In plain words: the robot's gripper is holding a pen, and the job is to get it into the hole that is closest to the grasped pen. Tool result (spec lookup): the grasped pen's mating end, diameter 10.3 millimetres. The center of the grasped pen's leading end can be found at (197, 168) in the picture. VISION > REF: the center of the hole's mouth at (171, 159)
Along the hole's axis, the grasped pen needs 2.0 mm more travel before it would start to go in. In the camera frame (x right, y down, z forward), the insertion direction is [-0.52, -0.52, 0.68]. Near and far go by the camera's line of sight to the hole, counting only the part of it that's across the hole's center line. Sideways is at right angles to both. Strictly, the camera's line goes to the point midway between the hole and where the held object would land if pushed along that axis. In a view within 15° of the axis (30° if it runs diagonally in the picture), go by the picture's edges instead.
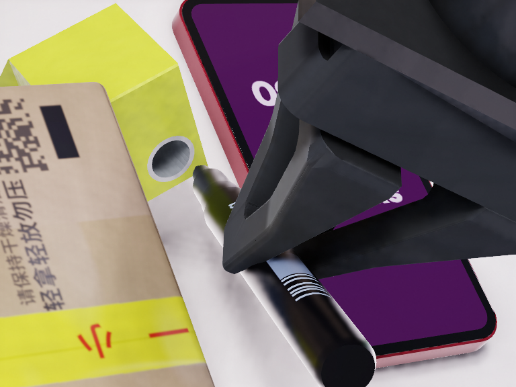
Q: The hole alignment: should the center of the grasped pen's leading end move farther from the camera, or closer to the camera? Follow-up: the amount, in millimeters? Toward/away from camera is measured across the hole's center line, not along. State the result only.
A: 8.1 mm closer

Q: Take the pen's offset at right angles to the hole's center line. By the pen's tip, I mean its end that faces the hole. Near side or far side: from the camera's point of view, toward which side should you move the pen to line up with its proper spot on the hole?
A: Near side

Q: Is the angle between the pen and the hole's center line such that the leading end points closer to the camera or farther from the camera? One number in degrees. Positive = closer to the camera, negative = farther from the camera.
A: -22

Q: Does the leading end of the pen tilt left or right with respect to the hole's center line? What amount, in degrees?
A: 3° right

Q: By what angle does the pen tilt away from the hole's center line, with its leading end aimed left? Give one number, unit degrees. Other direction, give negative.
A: -3
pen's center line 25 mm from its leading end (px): (218, 196)
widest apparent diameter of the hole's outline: 43 px
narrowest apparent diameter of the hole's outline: 31 px
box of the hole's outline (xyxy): [152, 140, 189, 177]
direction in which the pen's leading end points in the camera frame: [-0.27, -0.33, 0.90]
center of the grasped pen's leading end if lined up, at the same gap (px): (174, 162)
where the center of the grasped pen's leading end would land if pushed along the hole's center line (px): (194, 164)
